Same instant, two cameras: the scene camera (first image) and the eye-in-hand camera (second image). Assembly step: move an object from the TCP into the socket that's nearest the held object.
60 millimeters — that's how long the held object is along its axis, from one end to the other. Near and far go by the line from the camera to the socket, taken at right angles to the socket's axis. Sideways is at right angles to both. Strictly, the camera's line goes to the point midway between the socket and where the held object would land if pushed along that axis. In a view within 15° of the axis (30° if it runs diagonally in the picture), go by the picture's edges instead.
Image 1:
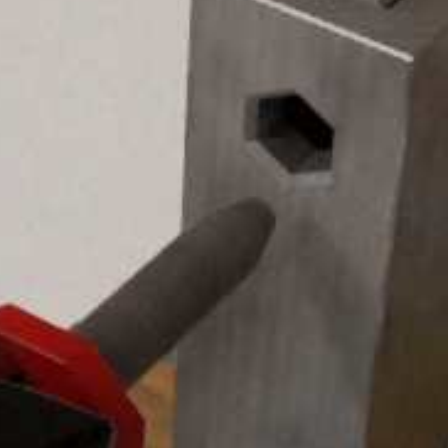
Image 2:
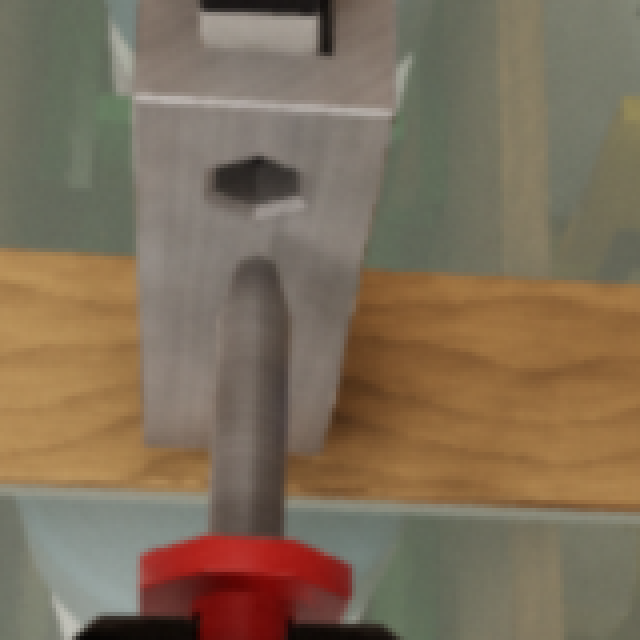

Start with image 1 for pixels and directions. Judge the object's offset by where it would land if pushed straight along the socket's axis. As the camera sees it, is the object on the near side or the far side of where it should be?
the far side
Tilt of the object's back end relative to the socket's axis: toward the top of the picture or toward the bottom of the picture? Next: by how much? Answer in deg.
0.5 degrees up
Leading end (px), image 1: [259, 214]
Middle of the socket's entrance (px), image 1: [289, 139]
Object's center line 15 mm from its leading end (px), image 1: [150, 314]
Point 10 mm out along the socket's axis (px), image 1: [220, 201]
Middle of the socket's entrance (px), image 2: [257, 188]
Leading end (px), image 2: [256, 264]
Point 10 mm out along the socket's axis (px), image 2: [253, 297]
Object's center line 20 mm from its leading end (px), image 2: [247, 487]
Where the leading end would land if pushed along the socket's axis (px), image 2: [258, 217]
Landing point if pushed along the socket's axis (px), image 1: [289, 186]
